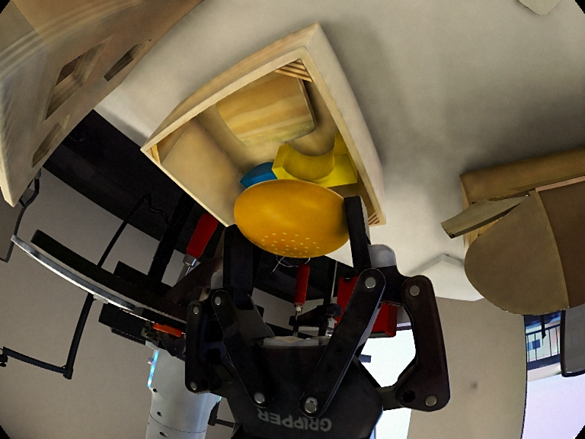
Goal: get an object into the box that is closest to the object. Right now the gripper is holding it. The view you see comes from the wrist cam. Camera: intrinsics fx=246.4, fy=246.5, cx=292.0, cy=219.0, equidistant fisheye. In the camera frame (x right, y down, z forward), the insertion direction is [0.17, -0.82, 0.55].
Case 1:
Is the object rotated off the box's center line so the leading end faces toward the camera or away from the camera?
toward

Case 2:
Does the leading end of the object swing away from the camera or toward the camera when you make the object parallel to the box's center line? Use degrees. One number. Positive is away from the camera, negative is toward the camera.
4

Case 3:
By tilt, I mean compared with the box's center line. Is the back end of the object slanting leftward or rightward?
It slants rightward.

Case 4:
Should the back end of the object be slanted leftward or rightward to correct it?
It should be slanted leftward.

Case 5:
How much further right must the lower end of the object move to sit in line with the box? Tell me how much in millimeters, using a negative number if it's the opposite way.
-25

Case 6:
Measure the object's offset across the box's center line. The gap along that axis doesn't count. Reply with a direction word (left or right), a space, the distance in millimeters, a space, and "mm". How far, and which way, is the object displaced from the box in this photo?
right 25 mm
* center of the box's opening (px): [262, 184]
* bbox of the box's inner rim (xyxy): [145, 57, 380, 241]
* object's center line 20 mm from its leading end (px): [290, 245]
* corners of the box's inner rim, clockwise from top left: [145, 151], [300, 57], [380, 222], [247, 241]
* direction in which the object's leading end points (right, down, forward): [0.13, -0.86, 0.49]
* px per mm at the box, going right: 1.5
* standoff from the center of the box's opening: 19 mm
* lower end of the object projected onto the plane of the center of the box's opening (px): [299, 191]
